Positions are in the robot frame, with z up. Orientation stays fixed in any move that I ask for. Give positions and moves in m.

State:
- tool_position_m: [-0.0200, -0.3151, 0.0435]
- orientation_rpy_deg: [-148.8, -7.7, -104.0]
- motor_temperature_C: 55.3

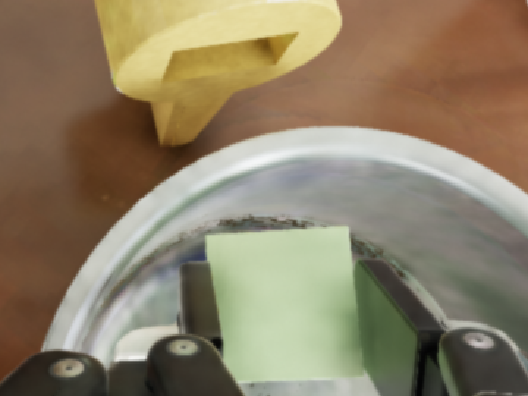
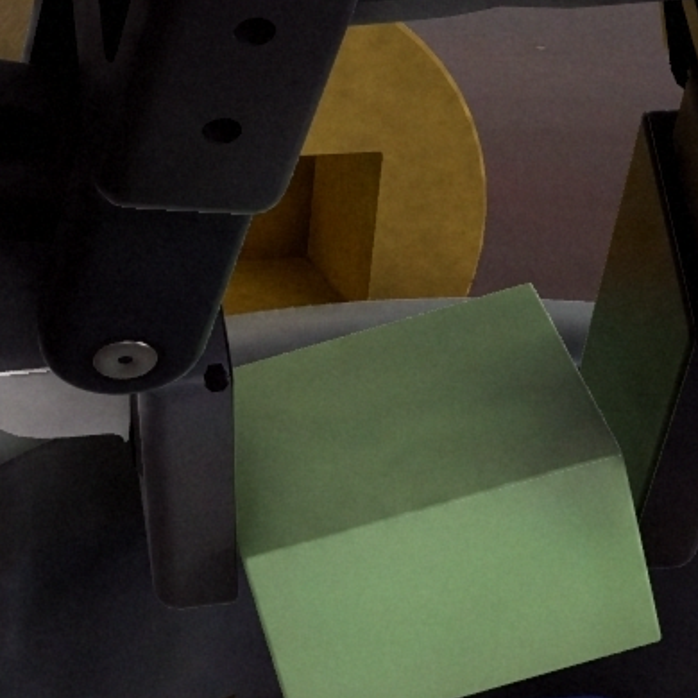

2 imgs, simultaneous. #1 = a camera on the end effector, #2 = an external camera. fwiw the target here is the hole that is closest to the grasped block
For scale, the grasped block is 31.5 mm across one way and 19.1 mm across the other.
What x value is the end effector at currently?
-0.0200

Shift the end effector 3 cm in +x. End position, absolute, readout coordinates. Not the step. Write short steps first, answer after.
Now at [-0.0200, -0.3151, 0.0435]
Move by [0.0300, 0.0000, 0.0000]
x: -0.0200 + 0.0300 = 0.0100
y: -0.3151 + 0.0000 = -0.3151
z: 0.0435 + 0.0000 = 0.0435
So: [0.0100, -0.3151, 0.0435]

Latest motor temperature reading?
55.3 C
